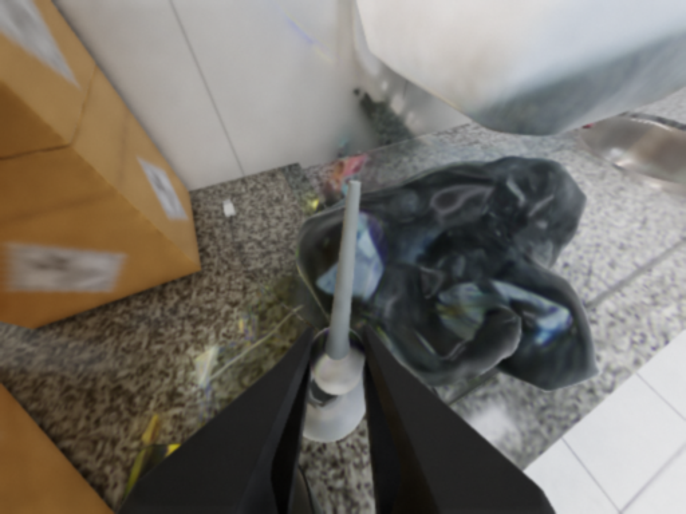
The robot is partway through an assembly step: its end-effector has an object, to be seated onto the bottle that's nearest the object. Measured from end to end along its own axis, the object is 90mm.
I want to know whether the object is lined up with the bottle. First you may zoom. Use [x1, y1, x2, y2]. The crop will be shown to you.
[260, 280, 410, 430]
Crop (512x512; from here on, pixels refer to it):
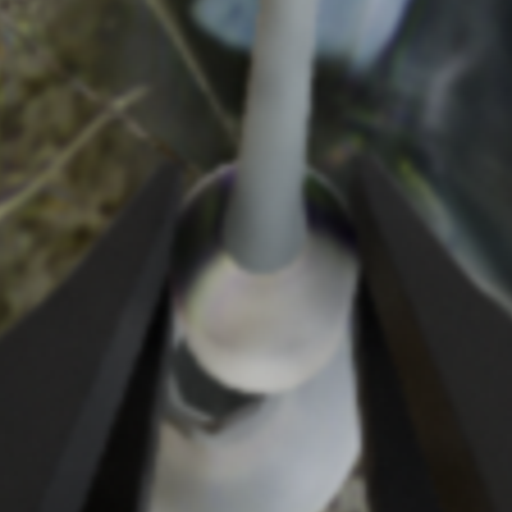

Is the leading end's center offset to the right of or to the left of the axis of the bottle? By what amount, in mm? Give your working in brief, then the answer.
Leading end at (263, 295), bottle at (213, 357)
Gap along the axis ≈ 12.4 mm
Pushed straight on, it lands at (264, 305)
Its miss has a component of 49.1 px to the right
Scale that way ≈ 6.33 px/mm
Offset = 49.1 / 6.33 = 7.8 mm
Answer: 7.8 mm right

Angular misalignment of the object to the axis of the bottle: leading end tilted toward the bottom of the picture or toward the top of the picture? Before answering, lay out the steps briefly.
Leading end at (263, 295)
50 mm back along its center line: (264, 122)
If it were straight, that would be at (259, 225)
The difference has a component of 105.2 px toward the top of the picture
At about 10.61 px/mm, that's 105.2 / 10.61 = 9.9 mm
Its back end leans asin(9.9 / 50) = 11° that way, so its leading end points toward the bottom of the picture
Answer: down

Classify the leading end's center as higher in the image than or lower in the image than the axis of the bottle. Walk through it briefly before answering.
Leading end at (263, 295), bottle at (213, 357)
Gap along the axis ≈ 12.4 mm
Pushed straight on, it lands at (264, 305)
Its miss has a component of 52.6 px toward the top of the picture
Scale that way ≈ 7.16 px/mm
Offset = 52.6 / 7.16 = 7.3 mm
Answer: higher

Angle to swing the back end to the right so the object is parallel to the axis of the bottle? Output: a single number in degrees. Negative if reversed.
0
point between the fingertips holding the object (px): (265, 191)
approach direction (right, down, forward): [-0.01, 0.54, 0.84]
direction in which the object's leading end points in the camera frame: [-0.02, 0.70, 0.72]
